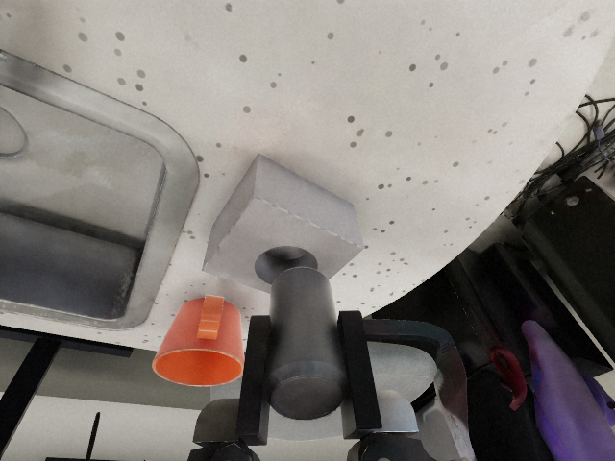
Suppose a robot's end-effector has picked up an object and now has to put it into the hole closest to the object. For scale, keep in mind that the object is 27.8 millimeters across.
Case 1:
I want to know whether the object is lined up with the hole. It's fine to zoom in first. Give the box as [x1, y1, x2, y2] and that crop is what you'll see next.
[180, 161, 480, 461]
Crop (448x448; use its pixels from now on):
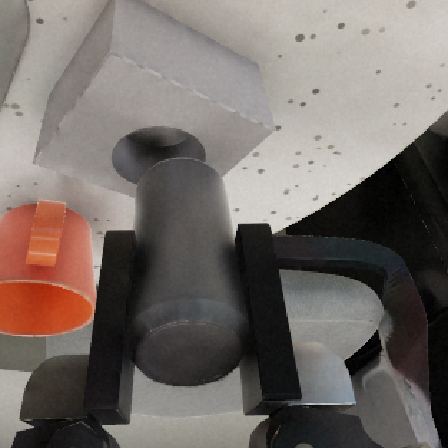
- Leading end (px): [180, 187]
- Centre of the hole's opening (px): [158, 159]
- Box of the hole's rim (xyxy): [111, 126, 205, 187]
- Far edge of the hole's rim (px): [160, 187]
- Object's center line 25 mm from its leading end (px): [183, 248]
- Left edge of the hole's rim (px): [111, 161]
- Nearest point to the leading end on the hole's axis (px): [159, 184]
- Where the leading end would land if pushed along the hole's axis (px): [179, 162]
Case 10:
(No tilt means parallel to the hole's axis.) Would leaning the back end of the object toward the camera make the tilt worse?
Yes
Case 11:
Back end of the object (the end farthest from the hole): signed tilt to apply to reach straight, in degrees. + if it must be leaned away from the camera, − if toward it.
14.4°
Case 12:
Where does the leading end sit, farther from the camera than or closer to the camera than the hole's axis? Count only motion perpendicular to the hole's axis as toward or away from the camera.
Farther
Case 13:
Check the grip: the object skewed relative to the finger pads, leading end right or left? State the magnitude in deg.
1.6° left
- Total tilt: 14.4°
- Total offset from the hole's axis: 6.8 mm
